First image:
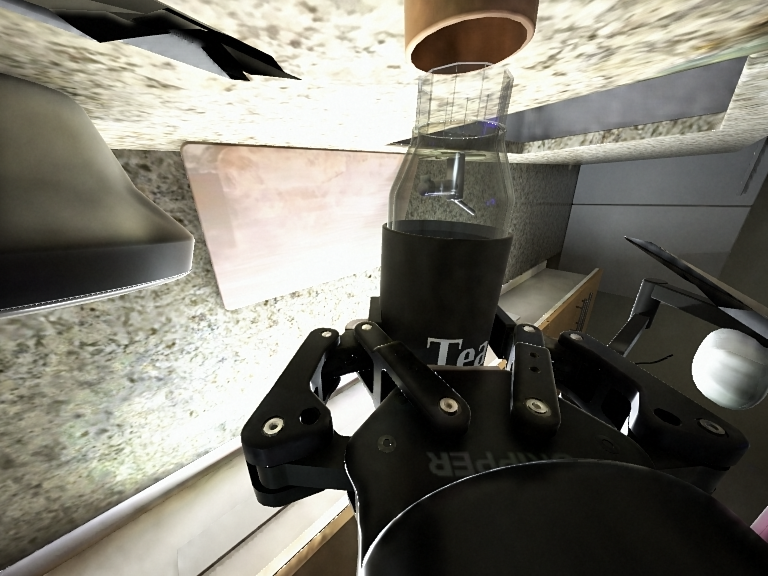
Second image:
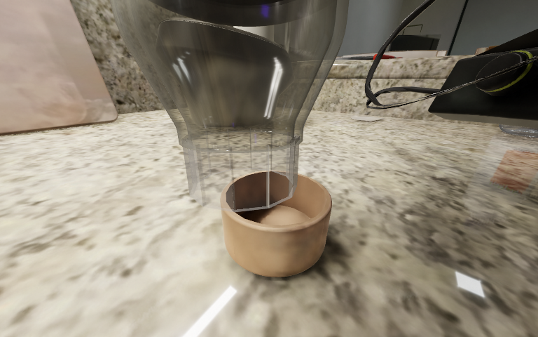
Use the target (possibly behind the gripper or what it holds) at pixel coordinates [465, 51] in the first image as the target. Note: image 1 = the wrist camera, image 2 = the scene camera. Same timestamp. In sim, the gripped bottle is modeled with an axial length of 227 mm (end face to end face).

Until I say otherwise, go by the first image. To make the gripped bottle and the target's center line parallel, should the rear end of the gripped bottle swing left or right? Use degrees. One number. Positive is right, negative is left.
5

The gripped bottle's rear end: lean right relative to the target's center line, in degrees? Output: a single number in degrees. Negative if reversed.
-5

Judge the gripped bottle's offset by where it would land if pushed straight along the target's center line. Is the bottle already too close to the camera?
No

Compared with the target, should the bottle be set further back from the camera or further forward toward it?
Further forward

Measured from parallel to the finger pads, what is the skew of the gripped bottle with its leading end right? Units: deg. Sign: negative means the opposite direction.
1
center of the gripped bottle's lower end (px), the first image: [463, 83]
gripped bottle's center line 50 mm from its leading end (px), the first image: [448, 202]
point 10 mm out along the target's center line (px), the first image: [463, 83]
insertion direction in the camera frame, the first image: [-0.05, -0.93, -0.37]
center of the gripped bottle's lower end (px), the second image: [245, 184]
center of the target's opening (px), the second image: [275, 192]
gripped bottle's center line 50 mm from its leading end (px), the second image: [238, 35]
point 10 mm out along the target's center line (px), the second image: [276, 170]
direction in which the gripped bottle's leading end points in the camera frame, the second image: [0.00, 0.95, 0.32]
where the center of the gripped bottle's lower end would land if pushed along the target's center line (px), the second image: [245, 197]
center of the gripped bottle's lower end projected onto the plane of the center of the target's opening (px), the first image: [464, 65]

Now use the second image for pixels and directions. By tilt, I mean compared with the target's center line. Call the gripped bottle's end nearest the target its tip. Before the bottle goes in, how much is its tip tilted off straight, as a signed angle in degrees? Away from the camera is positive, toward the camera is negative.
-5°

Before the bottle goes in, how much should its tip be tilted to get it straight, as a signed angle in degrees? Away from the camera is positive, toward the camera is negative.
+5°

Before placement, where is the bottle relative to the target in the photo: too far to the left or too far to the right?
It's too far to the left.
